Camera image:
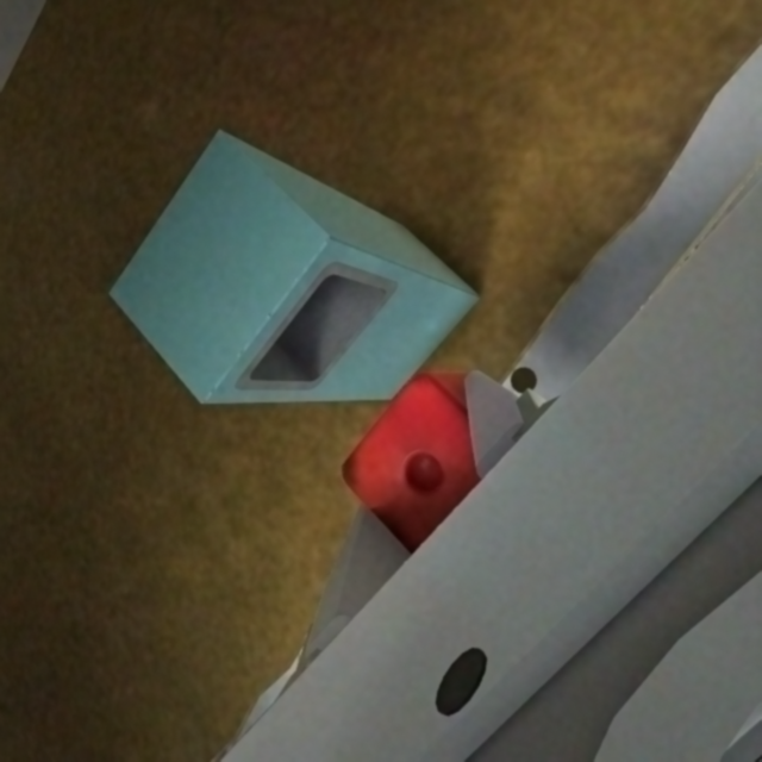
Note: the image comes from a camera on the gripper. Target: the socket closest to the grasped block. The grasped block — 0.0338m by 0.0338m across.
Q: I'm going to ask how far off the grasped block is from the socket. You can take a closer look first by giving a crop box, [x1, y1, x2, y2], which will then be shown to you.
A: [130, 170, 490, 530]
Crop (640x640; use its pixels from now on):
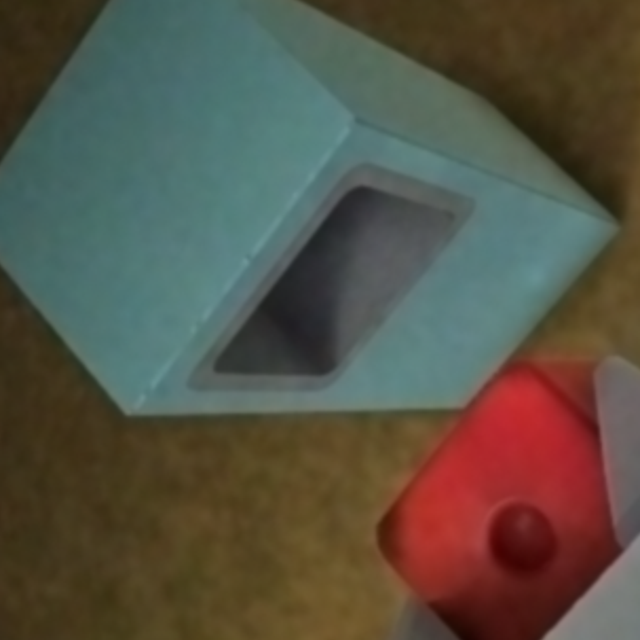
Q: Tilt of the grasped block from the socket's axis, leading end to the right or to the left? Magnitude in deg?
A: 1 degree left
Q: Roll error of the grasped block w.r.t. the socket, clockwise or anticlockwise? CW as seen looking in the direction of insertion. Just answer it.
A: anticlockwise
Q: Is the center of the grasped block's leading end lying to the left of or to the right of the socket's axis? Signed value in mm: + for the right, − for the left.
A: 0.0
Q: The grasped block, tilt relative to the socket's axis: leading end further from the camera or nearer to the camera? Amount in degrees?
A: 0 degrees
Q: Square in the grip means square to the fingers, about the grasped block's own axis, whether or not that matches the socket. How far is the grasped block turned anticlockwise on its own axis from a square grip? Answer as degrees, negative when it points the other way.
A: 5
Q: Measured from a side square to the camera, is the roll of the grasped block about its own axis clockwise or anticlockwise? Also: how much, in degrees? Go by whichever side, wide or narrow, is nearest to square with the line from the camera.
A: 19 degrees anticlockwise
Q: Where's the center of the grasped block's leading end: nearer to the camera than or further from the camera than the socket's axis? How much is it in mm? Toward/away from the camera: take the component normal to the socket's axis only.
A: 0.0 mm
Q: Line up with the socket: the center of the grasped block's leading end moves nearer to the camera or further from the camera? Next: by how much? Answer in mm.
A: 0.0 mm
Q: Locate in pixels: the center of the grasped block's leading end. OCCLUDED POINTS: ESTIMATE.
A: (483, 439)
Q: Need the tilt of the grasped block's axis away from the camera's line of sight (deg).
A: 75
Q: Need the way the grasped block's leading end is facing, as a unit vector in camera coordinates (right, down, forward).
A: [-0.67, -0.67, 0.32]
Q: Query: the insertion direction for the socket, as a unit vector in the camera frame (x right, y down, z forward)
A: [-0.66, -0.68, 0.32]
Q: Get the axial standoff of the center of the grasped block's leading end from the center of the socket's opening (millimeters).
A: 32.0
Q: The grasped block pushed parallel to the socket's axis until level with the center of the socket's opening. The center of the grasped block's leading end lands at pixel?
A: (340, 289)
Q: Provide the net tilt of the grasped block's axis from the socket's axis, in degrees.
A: 1
